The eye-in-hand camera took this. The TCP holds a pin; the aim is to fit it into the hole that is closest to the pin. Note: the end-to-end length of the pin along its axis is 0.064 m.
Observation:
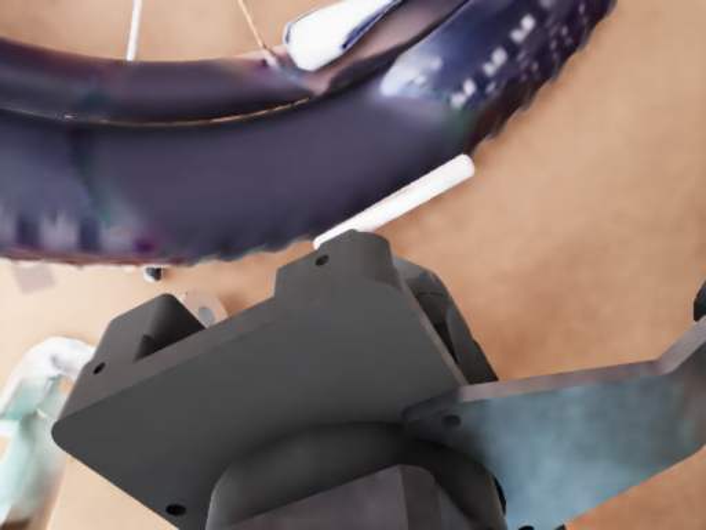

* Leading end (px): [318, 248]
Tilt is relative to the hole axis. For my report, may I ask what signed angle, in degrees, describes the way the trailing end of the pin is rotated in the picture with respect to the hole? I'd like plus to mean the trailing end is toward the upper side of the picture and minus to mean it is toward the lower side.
-2°
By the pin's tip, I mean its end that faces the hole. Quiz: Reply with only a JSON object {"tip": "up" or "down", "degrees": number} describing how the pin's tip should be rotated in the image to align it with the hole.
{"tip": "down", "degrees": 2}
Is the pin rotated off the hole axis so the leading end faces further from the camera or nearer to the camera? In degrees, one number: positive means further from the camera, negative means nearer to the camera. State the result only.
+3
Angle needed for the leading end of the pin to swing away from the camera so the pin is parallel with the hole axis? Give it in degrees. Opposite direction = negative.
-3
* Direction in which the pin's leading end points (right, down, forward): [-0.78, 0.40, 0.48]
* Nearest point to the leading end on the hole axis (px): [322, 246]
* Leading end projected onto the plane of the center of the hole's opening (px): [202, 318]
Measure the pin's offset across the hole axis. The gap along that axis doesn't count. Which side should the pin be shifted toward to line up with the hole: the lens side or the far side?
the far side
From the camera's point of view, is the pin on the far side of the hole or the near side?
The near side
